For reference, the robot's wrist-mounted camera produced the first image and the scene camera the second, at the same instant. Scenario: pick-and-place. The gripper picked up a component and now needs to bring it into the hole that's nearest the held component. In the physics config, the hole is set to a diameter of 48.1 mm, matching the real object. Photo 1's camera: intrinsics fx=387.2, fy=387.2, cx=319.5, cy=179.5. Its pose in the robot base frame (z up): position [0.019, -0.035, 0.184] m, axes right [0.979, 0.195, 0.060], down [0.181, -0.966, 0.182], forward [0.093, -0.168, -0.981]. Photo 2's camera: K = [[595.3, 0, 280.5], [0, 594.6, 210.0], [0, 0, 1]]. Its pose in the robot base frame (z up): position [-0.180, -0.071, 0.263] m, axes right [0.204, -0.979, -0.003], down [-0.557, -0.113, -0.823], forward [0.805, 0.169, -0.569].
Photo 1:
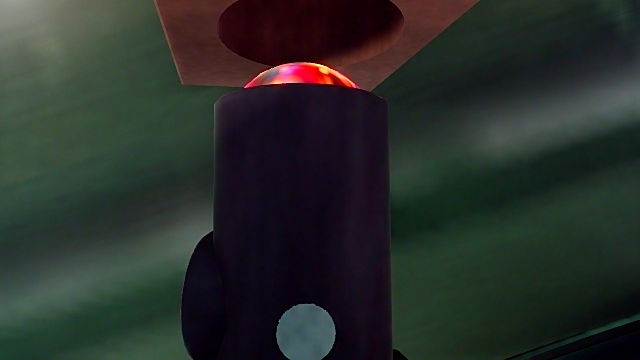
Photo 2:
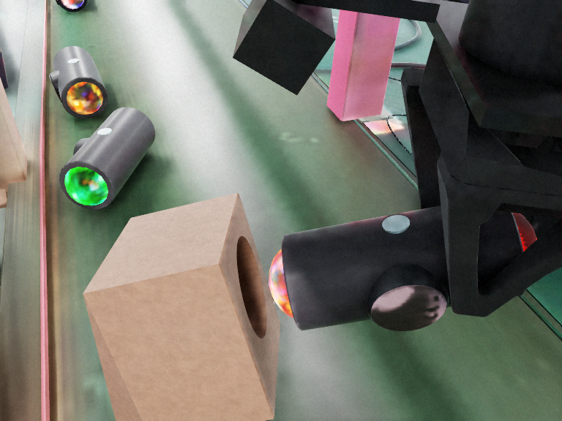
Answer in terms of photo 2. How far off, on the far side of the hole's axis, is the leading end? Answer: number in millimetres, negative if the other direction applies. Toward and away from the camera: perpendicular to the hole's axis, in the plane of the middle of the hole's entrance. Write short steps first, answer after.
Photo 2: leading end at [270, 286], hole at [252, 286]
Photo 1: leading end at [302, 67], hole at [311, 35]
Let g be the gap along the axis, d the offset away from photo 2's camera, and s the offset downward in photo 2
s ≈ 1.4 mm
In photo 2 it looks 8.0 mm out along the axis: 0.98 g + 0.21 d = 8.0
In photo 1 it looks -2.7 mm across the axis (right is positive): 0.73 d - 0.69 s = -2.7
Solving: g = 8.7 mm, d = -2.4 mm
Answer: -2.4
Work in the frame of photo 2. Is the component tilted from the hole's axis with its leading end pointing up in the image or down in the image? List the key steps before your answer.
Leading end at [270, 286]
50 mm back along its center line: [379, 267]
If it were straight, that would be at [378, 263]
The difference has a component of 4.0 px down in the image
At about 2.26 px/mm, that's 4.0 / 2.26 = 1.8 mm
Its rear end leans asin(1.8 / 50) = 2° that way, so its leading end points up in the image
Answer: up
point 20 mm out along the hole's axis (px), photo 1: [313, 110]
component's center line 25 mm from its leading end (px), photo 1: [302, 163]
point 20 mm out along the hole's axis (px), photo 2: [294, 277]
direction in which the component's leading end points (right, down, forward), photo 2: [-0.97, 0.19, 0.15]
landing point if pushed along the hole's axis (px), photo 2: [252, 290]
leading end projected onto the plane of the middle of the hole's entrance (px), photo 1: [301, 35]
